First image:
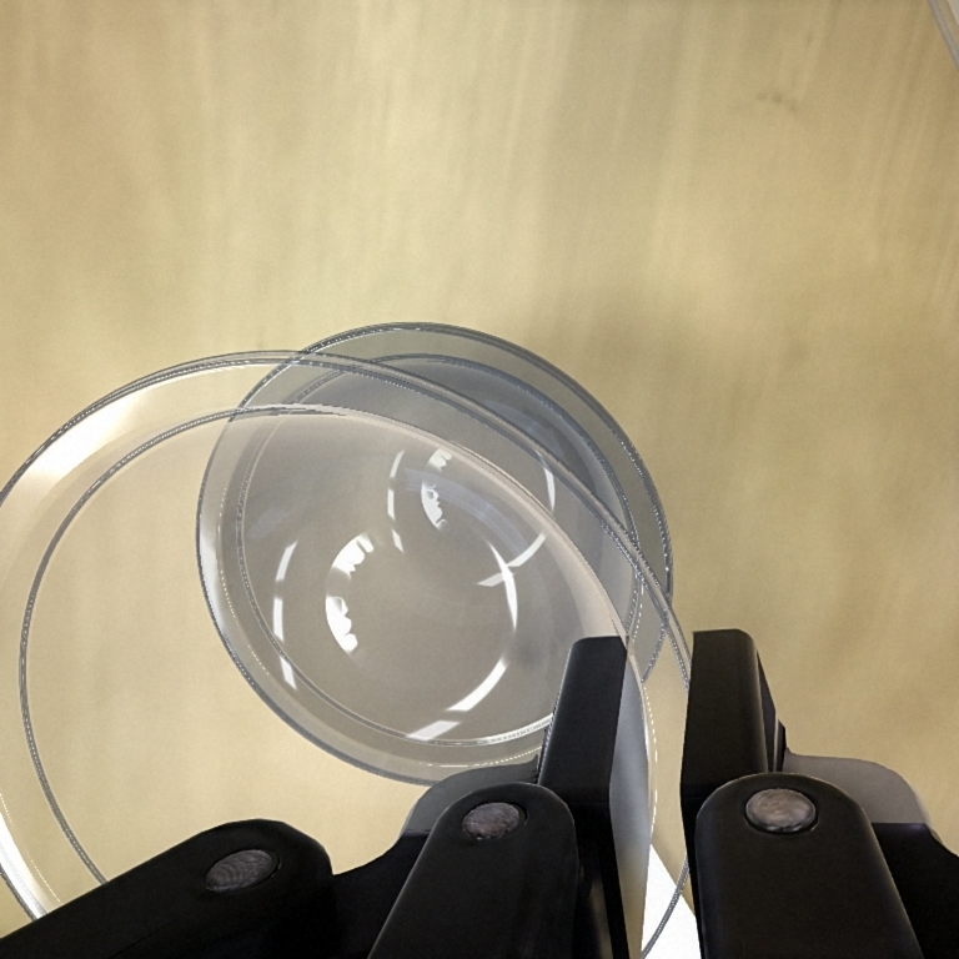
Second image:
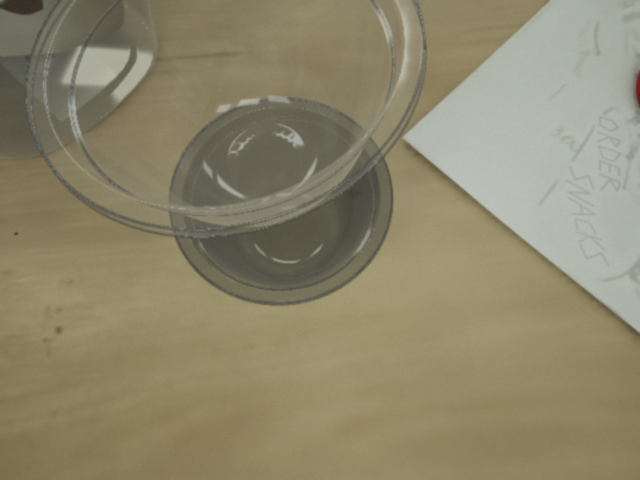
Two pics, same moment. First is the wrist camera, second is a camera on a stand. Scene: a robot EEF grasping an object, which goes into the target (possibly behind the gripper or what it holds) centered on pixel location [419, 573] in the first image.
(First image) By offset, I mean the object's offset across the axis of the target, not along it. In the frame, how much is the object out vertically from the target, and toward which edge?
2.6 mm, toward the top edge
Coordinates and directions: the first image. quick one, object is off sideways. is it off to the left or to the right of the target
to the right
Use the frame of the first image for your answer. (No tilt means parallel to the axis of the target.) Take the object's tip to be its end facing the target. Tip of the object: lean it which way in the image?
Right
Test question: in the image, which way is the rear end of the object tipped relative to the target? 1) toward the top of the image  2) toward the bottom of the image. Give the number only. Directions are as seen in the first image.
1
